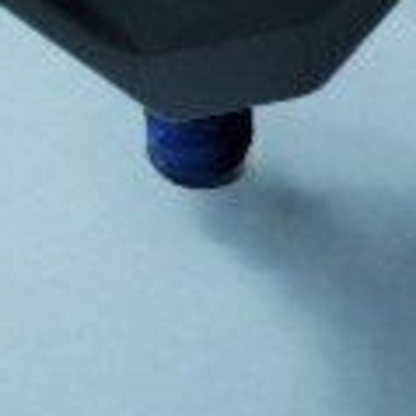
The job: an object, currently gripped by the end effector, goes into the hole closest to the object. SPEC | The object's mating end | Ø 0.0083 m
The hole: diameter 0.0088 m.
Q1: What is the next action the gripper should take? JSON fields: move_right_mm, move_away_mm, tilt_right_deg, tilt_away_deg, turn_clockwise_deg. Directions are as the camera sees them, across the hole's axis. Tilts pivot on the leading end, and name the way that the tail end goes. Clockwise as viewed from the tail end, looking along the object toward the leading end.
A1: {"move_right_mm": 0.2, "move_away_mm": 4.1, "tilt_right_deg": 1, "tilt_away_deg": 7, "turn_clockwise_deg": 0}
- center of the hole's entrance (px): (203, 143)
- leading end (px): (200, 134)
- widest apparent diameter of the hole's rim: 110 px
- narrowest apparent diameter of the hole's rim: 86 px
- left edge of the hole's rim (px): (148, 146)
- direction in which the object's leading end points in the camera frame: [-0.05, 0.53, 0.85]
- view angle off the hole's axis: 37°
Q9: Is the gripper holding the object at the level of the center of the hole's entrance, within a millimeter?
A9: no
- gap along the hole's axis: 6.6 mm
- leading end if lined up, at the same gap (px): (201, 93)
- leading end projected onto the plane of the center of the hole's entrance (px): (202, 184)
